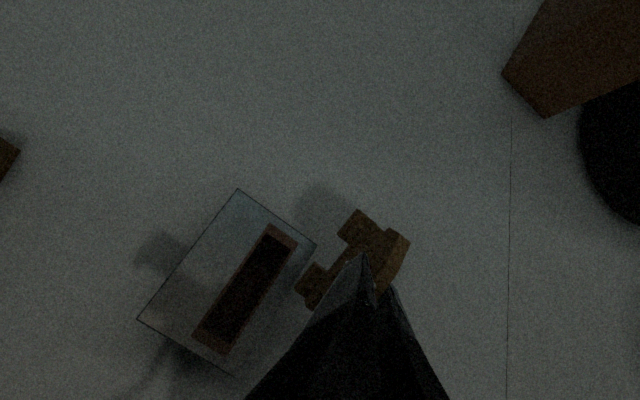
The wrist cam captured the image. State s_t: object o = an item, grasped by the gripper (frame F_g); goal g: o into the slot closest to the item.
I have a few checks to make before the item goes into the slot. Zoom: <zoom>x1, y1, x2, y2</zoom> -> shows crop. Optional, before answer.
<zoom>120, 70, 450, 400</zoom>
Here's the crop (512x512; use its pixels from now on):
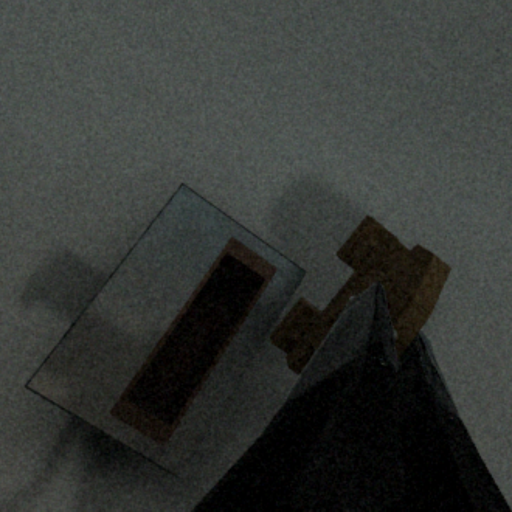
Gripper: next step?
Tilt the item's rear end 6° right and 22° up in the image, pivoting on its leading end. Shift the item 35 mm left and 15 mm down in the image. Then guide it straight in.
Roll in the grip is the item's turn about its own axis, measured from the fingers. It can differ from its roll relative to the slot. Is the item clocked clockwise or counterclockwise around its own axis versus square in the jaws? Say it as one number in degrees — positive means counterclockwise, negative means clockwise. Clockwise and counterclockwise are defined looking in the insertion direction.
-1
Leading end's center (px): (331, 285)
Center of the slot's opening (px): (200, 335)
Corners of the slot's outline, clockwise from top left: (227, 252), (265, 279), (170, 426), (125, 398)
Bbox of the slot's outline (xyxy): [125, 252, 265, 426]
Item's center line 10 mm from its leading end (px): (341, 297)
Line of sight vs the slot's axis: 8°
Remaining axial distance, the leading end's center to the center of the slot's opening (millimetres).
Hard to tell from nearly end-on: roughly 11 to 28 mm. A side view would help.
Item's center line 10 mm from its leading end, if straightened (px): (345, 283)
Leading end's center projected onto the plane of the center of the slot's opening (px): (310, 287)
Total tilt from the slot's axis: 23°
